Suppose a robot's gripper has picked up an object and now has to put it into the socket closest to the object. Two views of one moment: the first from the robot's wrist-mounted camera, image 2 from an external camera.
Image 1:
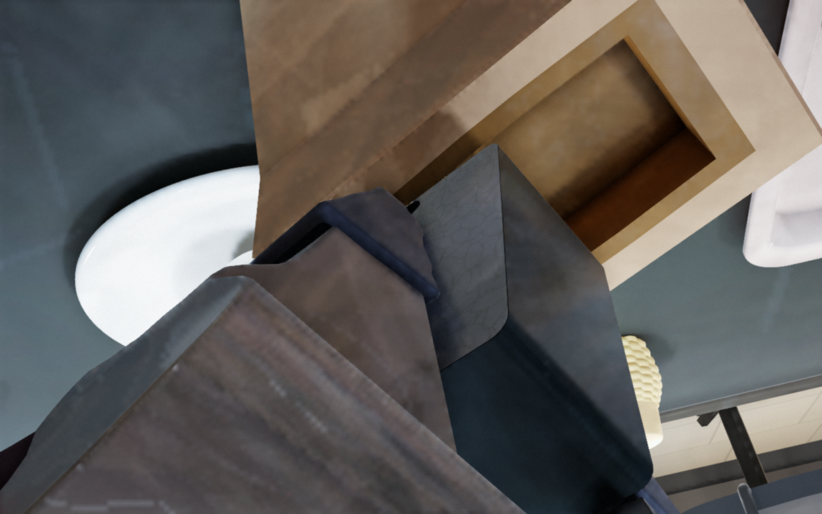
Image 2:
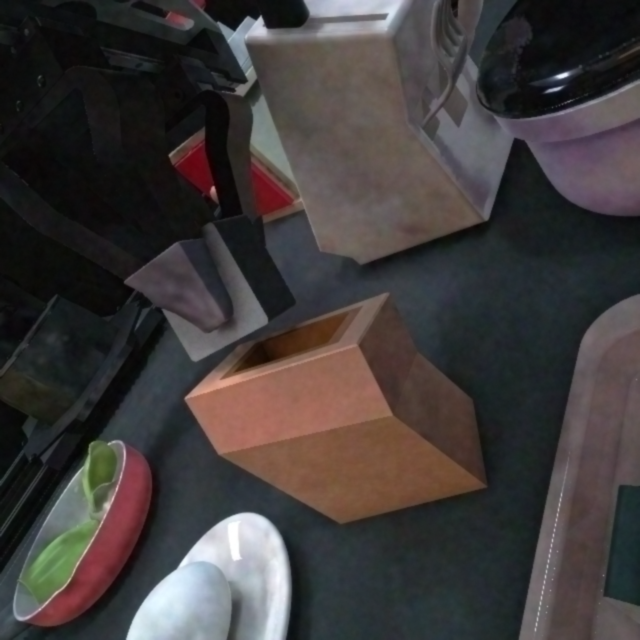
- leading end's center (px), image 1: (433, 282)
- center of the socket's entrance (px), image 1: (551, 192)
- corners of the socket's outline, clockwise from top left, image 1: (384, 223), (625, 31), (718, 161), (489, 324)
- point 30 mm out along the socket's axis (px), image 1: (623, 331)
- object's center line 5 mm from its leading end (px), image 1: (431, 304)
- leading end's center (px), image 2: (245, 333)
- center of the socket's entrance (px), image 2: (291, 342)
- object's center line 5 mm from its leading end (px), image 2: (238, 321)
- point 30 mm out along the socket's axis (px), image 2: (248, 262)
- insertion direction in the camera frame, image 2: [0.44, 0.86, 0.25]
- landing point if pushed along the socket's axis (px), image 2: (255, 351)
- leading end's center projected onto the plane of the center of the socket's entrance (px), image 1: (426, 252)

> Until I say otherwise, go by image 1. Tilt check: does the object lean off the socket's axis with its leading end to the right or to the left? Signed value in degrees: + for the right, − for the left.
9

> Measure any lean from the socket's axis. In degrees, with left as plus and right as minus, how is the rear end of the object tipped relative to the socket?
+9°

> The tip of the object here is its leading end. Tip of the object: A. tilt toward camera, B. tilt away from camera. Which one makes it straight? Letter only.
A

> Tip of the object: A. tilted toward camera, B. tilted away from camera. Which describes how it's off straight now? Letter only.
B

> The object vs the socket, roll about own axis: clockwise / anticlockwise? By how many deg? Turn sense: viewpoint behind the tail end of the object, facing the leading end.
1 deg anticlockwise

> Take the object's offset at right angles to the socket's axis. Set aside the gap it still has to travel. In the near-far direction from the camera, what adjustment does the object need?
Move it nearer the camera.

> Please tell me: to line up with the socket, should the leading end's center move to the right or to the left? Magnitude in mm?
18.2 mm right

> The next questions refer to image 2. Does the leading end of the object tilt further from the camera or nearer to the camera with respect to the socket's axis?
nearer
